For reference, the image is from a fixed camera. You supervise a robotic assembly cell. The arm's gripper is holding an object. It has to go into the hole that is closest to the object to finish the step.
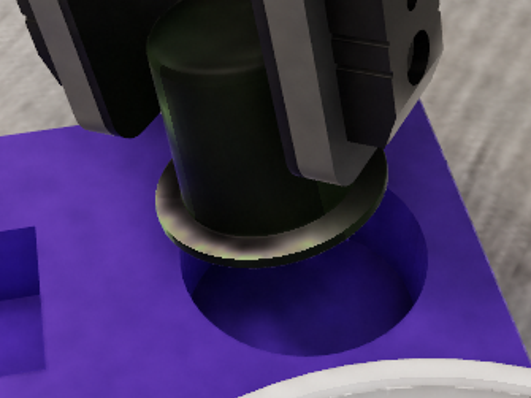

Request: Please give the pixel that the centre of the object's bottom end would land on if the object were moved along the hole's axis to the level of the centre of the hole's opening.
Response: (271, 222)
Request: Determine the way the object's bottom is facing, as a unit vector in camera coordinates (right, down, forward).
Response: [0.18, 0.73, 0.66]
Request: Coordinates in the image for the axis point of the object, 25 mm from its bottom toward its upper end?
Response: (237, 43)
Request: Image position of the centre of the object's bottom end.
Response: (271, 186)
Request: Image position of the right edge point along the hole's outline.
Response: (427, 253)
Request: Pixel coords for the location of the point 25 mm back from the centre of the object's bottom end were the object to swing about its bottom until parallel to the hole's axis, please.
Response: (270, 56)
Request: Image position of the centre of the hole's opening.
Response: (303, 251)
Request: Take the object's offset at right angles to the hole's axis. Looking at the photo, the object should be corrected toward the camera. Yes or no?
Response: Yes
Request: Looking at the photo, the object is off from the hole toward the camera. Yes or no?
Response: No
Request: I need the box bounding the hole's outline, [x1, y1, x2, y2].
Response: [179, 161, 427, 356]
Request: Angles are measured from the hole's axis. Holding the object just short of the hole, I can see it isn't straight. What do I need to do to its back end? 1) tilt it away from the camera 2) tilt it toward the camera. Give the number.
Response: 2
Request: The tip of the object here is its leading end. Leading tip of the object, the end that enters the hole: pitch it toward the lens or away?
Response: Away
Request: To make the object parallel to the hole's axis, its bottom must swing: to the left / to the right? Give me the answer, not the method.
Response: Left
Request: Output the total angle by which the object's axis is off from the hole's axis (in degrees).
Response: 13 degrees
